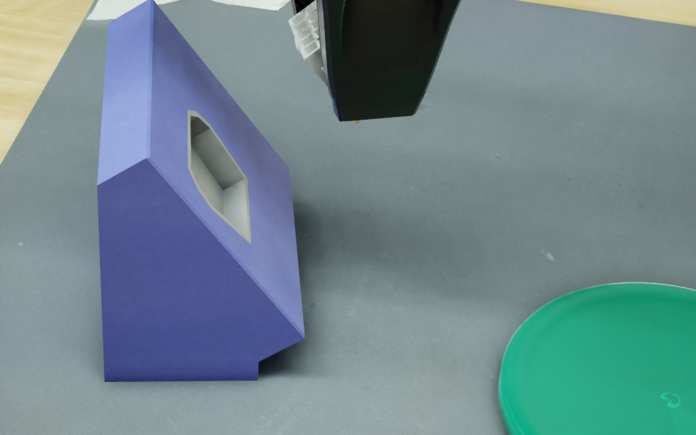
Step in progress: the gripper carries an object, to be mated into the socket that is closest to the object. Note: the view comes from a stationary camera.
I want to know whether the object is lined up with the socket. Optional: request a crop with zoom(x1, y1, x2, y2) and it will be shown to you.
zoom(50, 0, 450, 400)
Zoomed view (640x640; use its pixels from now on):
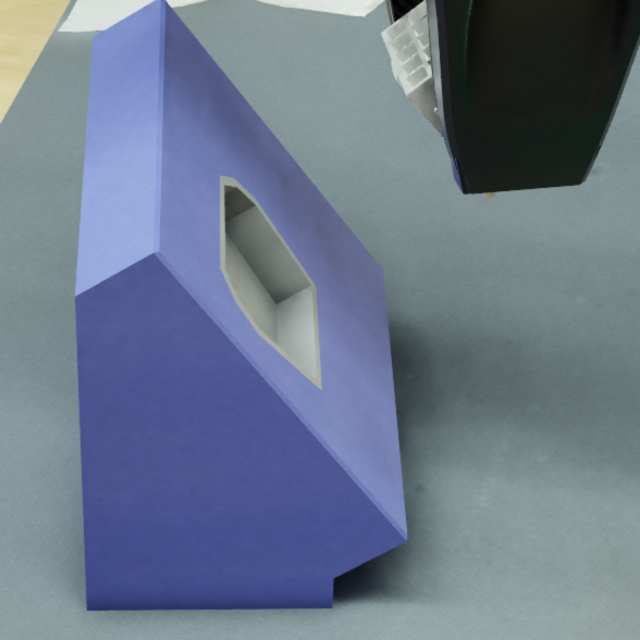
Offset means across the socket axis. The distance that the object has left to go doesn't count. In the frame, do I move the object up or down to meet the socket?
down
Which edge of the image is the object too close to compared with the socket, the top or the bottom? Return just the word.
top
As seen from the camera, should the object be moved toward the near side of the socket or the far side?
near
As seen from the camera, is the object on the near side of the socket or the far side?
far
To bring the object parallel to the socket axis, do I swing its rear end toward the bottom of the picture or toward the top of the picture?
down
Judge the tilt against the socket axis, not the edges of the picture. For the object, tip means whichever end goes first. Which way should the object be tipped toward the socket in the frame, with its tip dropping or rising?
rising
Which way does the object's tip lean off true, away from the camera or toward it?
Toward
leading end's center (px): (430, 117)
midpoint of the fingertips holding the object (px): (485, 125)
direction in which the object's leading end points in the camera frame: [-0.80, 0.57, 0.18]
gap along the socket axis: 32.2 mm
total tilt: 9°
